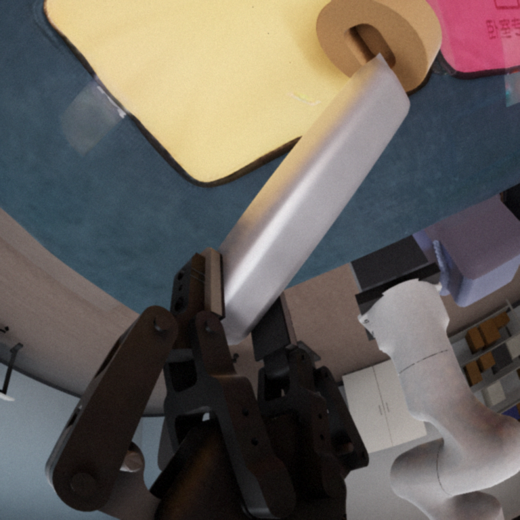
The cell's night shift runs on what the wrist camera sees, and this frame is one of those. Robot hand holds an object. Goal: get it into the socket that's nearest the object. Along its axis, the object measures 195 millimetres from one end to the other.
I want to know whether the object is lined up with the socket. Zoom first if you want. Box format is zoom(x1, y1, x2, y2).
zoom(200, 0, 510, 310)
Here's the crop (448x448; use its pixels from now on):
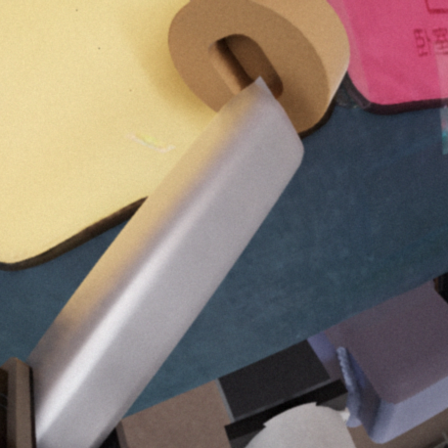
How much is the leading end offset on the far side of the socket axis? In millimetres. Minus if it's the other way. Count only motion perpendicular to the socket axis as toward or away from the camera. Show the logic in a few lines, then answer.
Leading end at [281, 109], socket at [245, 70]
Gap along the axis ≈ 17.3 mm
Pushed straight in, it lands at [294, 89]
Its miss has a component of 12.4 px nearer to the camera
Scale that way ≈ 1.49 px/mm
Offset = 12.4 / 1.49 = 8.3 mm
Answer: -8.3
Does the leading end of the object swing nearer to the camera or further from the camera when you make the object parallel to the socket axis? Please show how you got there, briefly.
If it were straight, the object would be seen about 43° from end-on
It's seen about 46° from end-on
Its back end leans 46 - 43 = 3° further from the camera, so its leading end points nearer to the camera
Answer: Further
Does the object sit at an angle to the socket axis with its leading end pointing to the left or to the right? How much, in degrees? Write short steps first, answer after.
Leading end at [281, 109]
50 mm back along its center line: [226, 183]
If it were straight, that would be at [232, 183]
The difference has a component of 4.7 px to the left
At about 2.74 px/mm, that's 4.7 / 2.74 = 1.7 mm
Its back end leans asin(1.7 / 50) = 2° that way, so its leading end points to the right
Answer: Right, 2°
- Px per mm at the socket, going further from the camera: 1.4
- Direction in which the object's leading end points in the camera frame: [0.59, -0.80, -0.10]
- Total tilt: 4°
